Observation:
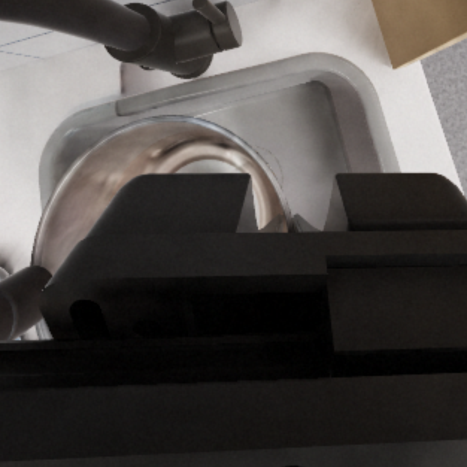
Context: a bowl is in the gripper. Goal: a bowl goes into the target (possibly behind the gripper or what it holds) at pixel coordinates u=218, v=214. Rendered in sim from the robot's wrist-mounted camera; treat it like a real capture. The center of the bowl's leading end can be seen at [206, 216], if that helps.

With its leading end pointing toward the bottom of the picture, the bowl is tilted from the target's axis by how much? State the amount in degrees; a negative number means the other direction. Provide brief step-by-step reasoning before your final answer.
Leading end at [206, 216]
10 mm back along its center line: [199, 222]
If it were straight, that would be at [199, 223]
The difference has a component of 0.9 px toward the top of the picture
At about 1.9 px/mm, that's 0.9 / 1.9 = 0.5 mm
Its back end leans asin(0.5 / 10) = 3° that way, so its leading end points toward the bottom of the picture
Answer: 3
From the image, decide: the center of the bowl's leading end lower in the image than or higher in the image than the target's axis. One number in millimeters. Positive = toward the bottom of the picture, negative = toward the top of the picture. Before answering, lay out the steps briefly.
Leading end at [206, 216], target at [218, 214]
Gap along the axis ≈ 18.6 mm
Pushed straight in, it lands at [217, 206]
Its miss has a component of 8.5 px toward the top of the picture
Scale that way ≈ 1.61 px/mm
Offset = 8.5 / 1.61 = 5.3 mm
Answer: -5.3
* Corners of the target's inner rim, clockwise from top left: [46, 132], [350, 53], [425, 312], [70, 395]
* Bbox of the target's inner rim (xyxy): [46, 53, 425, 395]
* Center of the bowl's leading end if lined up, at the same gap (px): [207, 226]
